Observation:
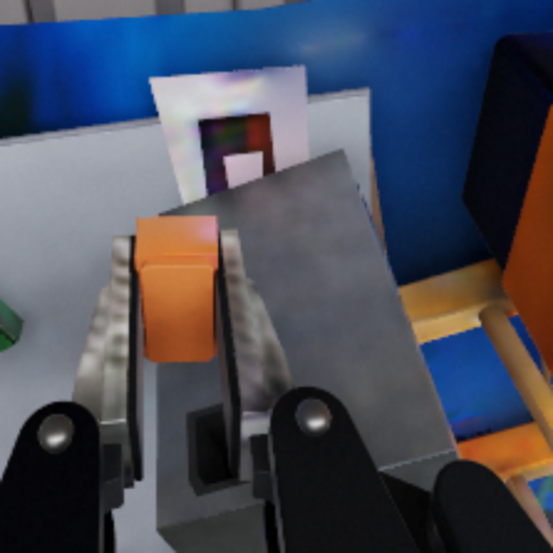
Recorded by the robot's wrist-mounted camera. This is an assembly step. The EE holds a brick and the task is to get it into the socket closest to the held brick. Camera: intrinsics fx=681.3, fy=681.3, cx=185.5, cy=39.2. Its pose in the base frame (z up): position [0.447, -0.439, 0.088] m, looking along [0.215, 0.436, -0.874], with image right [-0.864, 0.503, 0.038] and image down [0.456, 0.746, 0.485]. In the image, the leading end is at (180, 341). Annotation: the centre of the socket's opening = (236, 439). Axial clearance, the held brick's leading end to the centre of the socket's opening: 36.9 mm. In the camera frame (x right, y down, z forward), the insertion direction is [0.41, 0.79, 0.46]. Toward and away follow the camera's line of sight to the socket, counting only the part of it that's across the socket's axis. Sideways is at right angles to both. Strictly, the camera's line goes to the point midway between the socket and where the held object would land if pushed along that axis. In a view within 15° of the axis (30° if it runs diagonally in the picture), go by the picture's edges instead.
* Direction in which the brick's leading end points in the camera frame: [0.02, 0.85, 0.53]
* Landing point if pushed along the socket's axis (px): (243, 431)

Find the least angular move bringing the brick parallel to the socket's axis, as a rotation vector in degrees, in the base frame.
[3, 0, 23]

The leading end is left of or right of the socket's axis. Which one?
Right

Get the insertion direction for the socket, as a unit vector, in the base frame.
[0.11, 0.99, 0.00]

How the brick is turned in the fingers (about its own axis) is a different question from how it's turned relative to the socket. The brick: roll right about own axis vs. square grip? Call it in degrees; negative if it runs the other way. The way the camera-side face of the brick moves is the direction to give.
-2

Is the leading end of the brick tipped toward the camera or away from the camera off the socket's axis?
Away

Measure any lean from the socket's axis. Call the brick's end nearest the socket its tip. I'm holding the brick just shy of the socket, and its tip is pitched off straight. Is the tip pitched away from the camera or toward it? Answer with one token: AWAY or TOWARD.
AWAY

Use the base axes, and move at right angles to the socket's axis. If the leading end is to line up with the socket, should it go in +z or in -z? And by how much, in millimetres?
2 mm +z

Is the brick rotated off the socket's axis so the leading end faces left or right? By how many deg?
19 deg left

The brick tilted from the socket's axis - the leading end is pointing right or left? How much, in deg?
19 deg left

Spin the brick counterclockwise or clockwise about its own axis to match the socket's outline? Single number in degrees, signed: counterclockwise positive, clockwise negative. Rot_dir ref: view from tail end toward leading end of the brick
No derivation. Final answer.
1

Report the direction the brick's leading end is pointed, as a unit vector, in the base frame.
[0.48, 0.87, -0.05]
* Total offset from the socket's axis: 2 mm
